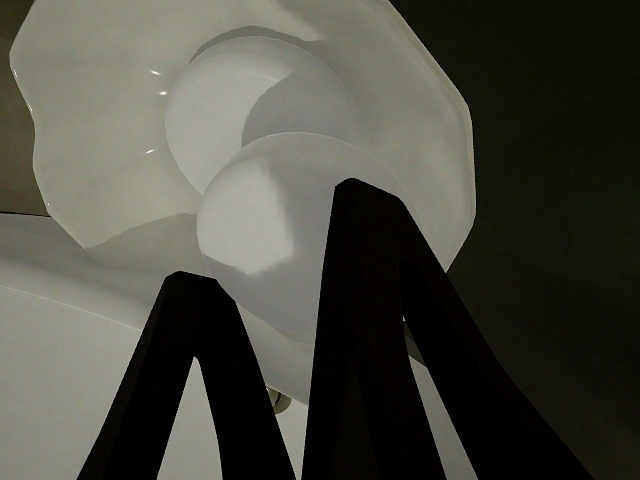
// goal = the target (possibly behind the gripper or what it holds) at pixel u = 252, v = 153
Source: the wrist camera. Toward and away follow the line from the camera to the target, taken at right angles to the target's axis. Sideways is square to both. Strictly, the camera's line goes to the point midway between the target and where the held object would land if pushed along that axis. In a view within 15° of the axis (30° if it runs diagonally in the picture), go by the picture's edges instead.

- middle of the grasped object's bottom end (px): [318, 222]
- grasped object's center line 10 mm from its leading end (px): [303, 252]
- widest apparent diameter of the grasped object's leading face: 212 px
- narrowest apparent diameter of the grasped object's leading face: 160 px
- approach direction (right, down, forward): [0.27, -0.63, 0.73]
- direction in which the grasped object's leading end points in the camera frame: [0.29, -0.60, 0.74]
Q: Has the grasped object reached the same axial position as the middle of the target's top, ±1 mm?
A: no
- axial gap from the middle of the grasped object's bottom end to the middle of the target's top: 13.5 mm
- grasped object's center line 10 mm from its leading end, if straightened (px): [303, 253]
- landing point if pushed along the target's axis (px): [335, 183]
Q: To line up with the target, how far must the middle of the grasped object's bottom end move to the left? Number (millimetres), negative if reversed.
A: 18.9
